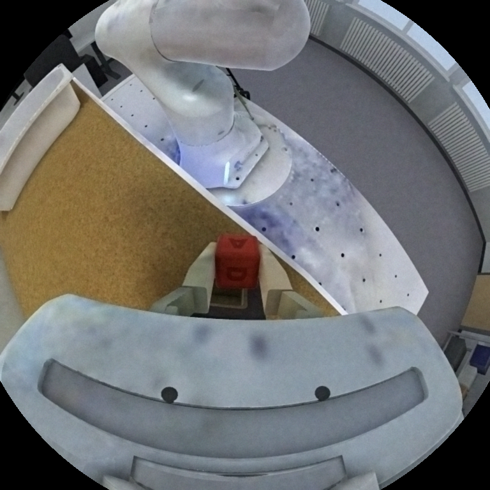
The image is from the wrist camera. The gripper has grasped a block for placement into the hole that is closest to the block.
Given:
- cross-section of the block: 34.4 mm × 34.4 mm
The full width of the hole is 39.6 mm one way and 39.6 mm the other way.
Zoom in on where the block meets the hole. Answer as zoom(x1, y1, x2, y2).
zoom(150, 200, 290, 340)
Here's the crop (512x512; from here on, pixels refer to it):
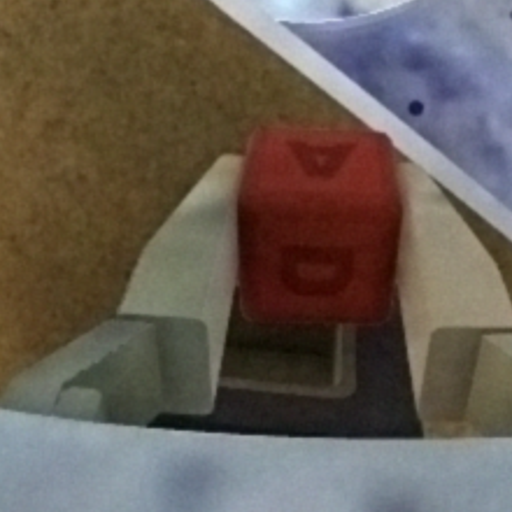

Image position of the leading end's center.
(316, 281)

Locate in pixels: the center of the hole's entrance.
(260, 330)

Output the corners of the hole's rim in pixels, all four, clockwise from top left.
(196, 281), (341, 296), (341, 388), (164, 369)

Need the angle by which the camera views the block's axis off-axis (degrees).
50 degrees

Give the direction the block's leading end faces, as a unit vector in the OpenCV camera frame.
[-0.06, 0.86, 0.50]

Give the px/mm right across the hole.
4.1

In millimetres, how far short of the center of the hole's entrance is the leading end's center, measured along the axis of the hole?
11.8 mm

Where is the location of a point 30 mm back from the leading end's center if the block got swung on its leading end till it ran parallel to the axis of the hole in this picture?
(327, 167)

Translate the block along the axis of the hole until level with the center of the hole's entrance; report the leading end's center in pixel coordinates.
(312, 321)

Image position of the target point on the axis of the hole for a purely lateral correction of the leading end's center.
(263, 289)

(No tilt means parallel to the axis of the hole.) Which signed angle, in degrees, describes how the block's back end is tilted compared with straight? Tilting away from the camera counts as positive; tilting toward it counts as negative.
-10°

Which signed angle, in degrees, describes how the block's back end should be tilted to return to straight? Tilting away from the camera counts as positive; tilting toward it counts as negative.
+10°

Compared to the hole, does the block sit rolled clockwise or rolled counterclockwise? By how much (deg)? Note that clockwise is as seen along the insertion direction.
counterclockwise, 2 degrees

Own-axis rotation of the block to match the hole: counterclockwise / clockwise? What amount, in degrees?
clockwise, 2 degrees

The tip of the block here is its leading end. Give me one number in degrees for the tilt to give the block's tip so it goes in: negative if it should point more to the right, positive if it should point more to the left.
+3°

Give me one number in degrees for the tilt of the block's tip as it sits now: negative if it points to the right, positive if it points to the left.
-3°

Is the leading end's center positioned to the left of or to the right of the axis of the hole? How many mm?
right, 12.5 mm

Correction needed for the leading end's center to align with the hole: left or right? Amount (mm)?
left, 12.5 mm

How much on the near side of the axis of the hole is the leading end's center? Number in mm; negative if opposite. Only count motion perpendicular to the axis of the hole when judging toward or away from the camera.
-6.0

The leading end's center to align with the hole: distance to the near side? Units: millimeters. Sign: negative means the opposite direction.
6.0

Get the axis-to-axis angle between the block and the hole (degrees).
10 degrees
